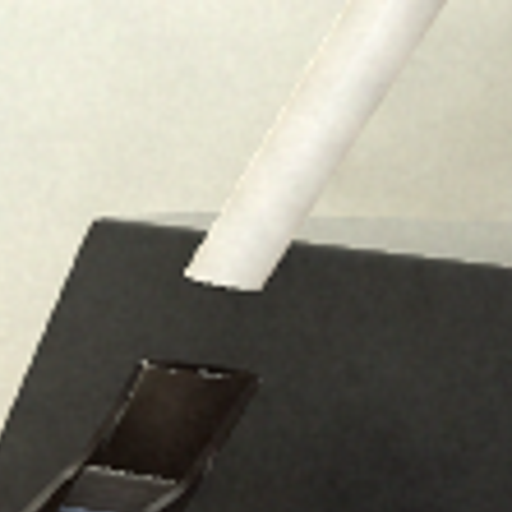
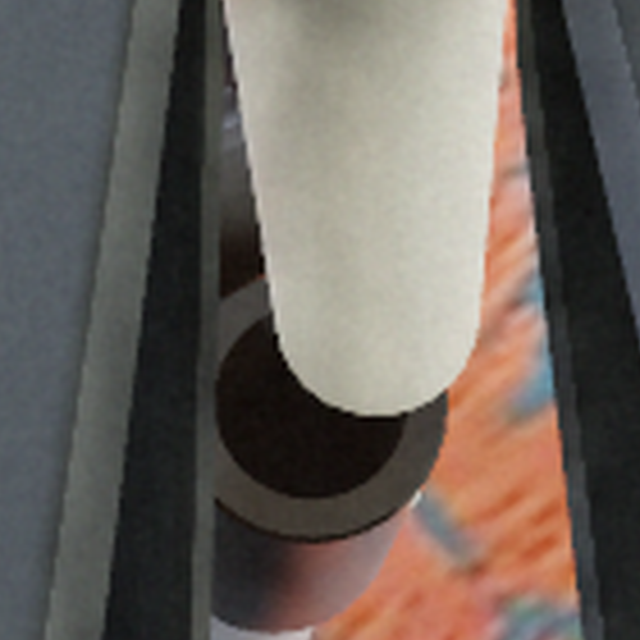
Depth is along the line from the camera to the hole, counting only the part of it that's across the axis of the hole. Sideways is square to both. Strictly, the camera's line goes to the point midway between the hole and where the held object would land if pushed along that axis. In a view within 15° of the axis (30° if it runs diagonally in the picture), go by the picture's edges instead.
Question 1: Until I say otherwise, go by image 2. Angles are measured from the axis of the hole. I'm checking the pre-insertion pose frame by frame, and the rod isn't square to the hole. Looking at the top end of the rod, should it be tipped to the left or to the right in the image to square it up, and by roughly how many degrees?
To the right, about 5°
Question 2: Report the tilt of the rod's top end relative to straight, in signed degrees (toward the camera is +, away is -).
+3°
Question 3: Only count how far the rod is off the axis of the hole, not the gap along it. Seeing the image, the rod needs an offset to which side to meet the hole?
The left
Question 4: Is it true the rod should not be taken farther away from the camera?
Yes
